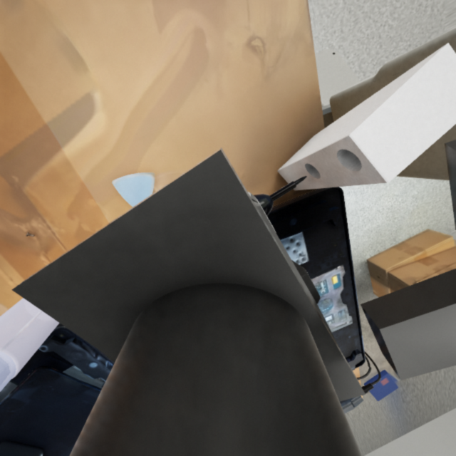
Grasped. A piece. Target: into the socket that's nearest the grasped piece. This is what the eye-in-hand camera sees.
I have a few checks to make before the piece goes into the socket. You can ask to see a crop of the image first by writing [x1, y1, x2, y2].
[240, 120, 340, 220]
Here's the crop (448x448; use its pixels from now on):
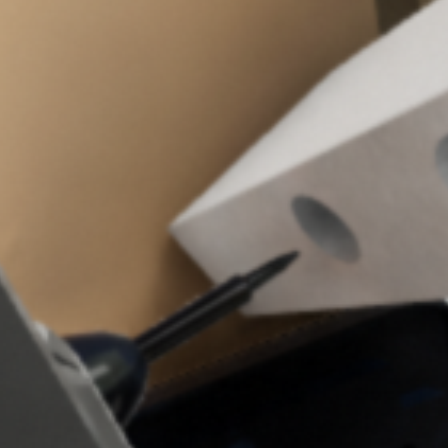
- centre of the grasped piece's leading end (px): (298, 252)
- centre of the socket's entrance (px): (325, 229)
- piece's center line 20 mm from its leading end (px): (187, 322)
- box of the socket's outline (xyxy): [291, 195, 360, 262]
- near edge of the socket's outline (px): (339, 216)
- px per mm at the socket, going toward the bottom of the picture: 6.5
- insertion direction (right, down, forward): [0.72, -0.68, -0.11]
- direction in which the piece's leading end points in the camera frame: [0.84, -0.53, -0.10]
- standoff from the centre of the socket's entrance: 4.4 mm
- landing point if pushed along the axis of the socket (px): (319, 232)
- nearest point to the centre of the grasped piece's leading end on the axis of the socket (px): (303, 249)

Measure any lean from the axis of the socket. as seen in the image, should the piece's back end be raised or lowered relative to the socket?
it should be lowered.

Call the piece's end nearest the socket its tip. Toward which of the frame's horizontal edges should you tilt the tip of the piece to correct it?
Toward the top edge

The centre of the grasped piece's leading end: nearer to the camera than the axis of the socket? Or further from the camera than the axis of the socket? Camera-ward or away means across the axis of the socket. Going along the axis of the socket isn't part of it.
further
